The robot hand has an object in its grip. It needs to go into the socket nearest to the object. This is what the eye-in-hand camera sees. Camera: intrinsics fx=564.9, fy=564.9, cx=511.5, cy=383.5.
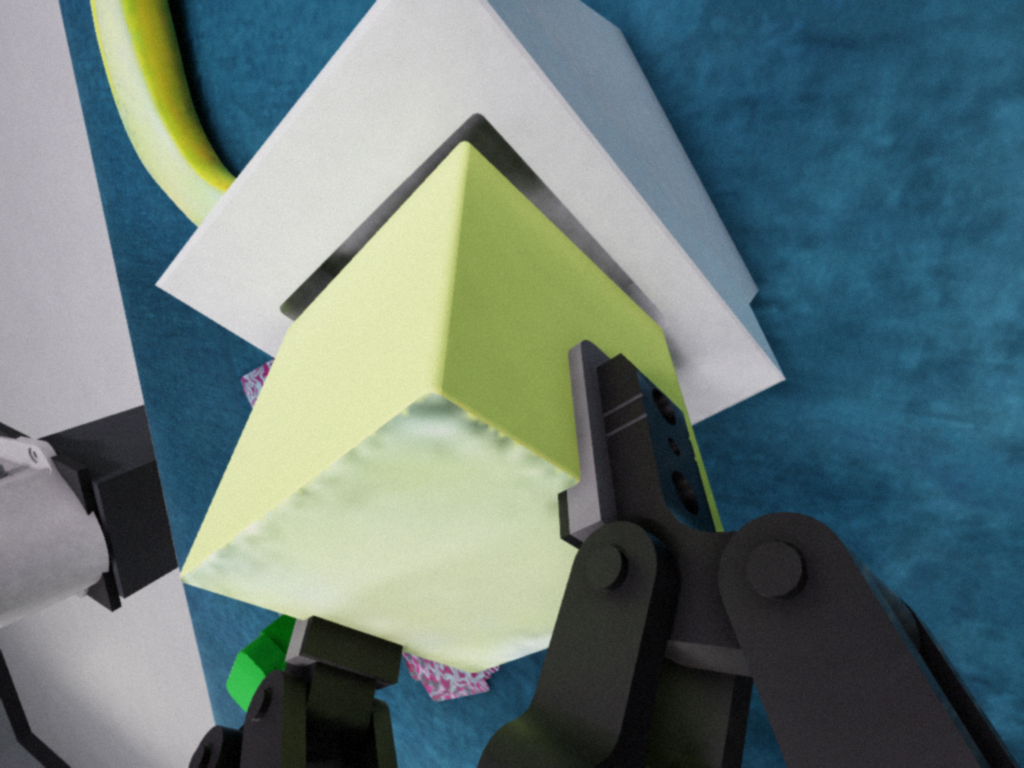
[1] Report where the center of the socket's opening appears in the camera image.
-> (476, 316)
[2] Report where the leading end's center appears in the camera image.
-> (475, 327)
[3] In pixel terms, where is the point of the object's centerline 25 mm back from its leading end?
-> (470, 397)
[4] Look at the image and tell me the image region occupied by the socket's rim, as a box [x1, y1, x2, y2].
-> [275, 108, 671, 441]
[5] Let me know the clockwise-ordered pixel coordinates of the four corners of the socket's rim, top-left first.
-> (275, 308), (477, 108), (671, 323), (475, 441)
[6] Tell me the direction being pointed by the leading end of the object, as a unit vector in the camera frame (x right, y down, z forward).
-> [0.00, -0.72, 0.70]
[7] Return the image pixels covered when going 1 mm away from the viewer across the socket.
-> 3.0
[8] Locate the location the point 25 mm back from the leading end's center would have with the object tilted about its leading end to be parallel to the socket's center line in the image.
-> (470, 397)
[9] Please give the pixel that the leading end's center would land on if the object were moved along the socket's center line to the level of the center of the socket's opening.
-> (475, 326)
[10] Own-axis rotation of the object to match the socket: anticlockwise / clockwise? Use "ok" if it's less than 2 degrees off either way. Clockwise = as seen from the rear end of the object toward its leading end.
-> clockwise
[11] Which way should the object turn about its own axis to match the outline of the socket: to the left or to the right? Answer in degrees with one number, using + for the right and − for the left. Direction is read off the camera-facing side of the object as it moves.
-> 2.6
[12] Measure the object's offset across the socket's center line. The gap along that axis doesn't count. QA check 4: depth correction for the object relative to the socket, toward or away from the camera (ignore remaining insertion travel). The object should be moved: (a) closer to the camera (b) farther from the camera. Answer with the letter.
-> a
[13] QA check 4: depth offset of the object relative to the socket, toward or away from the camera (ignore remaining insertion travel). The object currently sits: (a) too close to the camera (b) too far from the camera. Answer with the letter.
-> b
